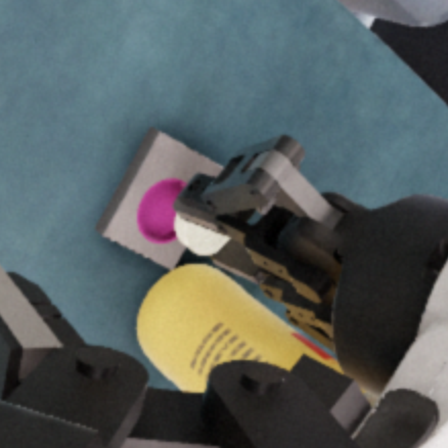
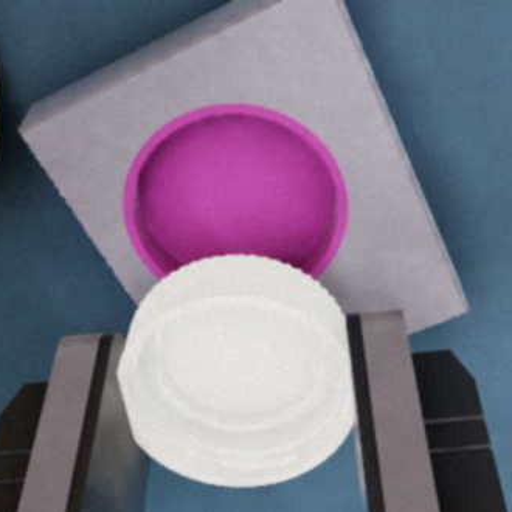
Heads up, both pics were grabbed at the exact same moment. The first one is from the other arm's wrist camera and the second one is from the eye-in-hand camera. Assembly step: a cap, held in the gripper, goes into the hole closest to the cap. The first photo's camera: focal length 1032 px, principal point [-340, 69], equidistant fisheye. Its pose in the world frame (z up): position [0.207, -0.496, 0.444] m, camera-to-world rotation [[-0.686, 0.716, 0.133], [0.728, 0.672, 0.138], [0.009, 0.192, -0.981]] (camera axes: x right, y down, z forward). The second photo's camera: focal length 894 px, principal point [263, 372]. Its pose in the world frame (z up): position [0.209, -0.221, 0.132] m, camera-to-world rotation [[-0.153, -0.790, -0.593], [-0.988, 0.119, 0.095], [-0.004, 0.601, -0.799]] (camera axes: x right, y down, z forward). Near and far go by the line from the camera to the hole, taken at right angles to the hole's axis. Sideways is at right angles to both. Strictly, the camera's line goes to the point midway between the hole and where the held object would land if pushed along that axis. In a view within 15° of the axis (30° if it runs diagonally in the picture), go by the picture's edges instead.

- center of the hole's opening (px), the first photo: [166, 211]
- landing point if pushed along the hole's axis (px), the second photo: [244, 252]
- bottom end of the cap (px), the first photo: [199, 217]
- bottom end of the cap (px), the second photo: [240, 347]
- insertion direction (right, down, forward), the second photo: [0.00, -0.60, 0.80]
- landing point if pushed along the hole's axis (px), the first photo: [175, 201]
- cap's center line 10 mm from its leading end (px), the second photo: [237, 395]
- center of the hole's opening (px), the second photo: [235, 213]
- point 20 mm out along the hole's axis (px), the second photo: [231, 283]

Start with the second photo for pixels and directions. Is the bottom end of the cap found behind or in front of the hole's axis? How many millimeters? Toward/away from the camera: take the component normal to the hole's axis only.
behind, 7 mm

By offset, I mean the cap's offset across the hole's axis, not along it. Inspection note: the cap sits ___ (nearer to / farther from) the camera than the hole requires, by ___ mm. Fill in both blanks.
Farther from, 7 mm
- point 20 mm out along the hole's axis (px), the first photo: [185, 224]
